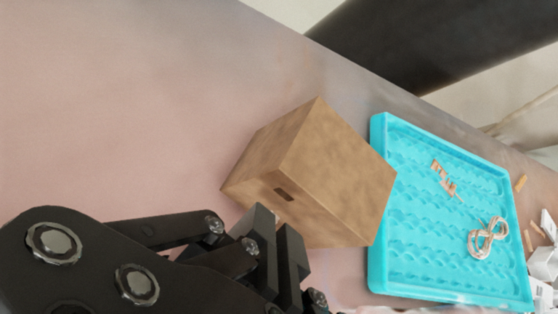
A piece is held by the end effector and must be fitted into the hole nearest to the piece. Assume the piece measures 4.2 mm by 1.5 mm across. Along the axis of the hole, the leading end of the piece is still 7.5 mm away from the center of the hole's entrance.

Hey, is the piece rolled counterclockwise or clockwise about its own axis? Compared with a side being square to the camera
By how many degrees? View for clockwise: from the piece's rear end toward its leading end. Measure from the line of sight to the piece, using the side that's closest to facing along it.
Can't tell exactly from this view: probably between 54 deg clockwise and 17 deg clockwise. A closer look or another angle would help.

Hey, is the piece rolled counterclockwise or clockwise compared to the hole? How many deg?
Unclear from this view: probably between 10 deg clockwise and 26 deg counterclockwise. I'd look again from closer, or from another side.

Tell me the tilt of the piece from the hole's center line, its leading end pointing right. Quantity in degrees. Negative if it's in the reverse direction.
5

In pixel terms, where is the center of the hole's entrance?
(283, 194)

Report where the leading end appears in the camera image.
(275, 214)

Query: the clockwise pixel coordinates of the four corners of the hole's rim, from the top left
(272, 189), (279, 187), (295, 200), (287, 201)

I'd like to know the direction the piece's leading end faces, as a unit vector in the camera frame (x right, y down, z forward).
[0.50, -0.70, 0.50]

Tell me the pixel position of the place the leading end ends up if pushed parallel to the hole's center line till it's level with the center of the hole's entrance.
(284, 195)
